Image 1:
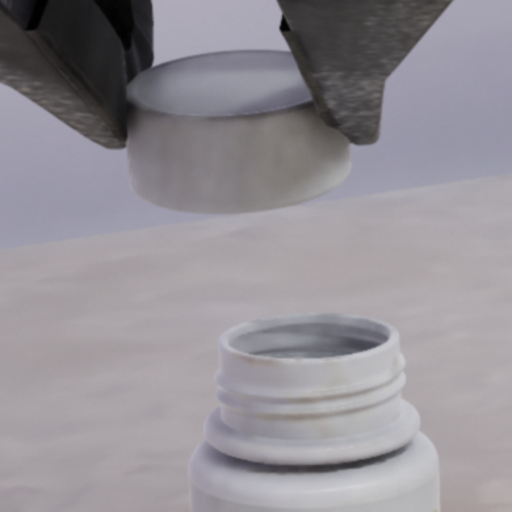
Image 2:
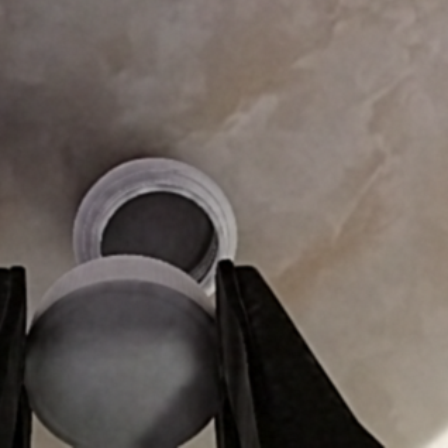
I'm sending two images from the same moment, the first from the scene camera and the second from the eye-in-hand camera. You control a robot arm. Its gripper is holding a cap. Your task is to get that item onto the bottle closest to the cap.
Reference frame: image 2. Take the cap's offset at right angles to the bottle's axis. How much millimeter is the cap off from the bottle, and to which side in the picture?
6.3 mm to the left

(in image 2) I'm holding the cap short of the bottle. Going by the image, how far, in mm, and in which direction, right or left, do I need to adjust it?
6.3 mm, right

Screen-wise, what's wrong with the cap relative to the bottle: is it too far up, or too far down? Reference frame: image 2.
It's too far down on the screen.

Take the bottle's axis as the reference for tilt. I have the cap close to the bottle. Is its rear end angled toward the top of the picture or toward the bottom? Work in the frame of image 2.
Bottom

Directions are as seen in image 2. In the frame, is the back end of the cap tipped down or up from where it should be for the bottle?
down

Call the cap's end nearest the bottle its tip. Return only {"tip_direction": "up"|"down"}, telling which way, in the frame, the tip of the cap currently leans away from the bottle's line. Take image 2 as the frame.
{"tip_direction": "up"}
